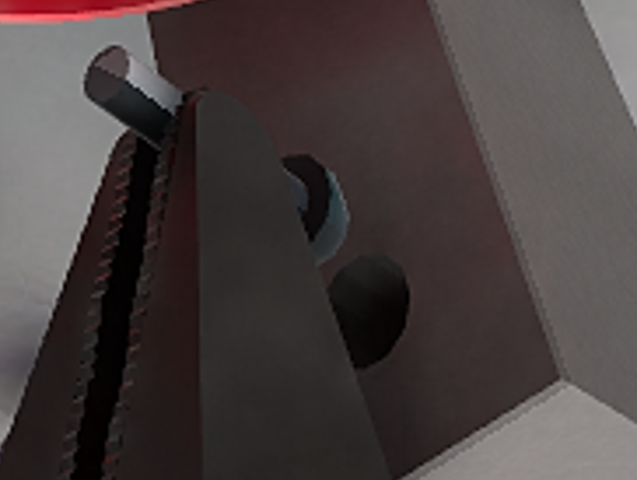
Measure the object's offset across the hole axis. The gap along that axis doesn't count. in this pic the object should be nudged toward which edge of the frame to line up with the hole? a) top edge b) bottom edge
b

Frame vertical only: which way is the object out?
Toward the top

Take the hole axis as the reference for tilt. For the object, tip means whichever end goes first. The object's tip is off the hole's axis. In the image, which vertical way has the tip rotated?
Down

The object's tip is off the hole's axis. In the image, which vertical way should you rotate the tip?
Up

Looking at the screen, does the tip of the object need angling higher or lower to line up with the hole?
Higher
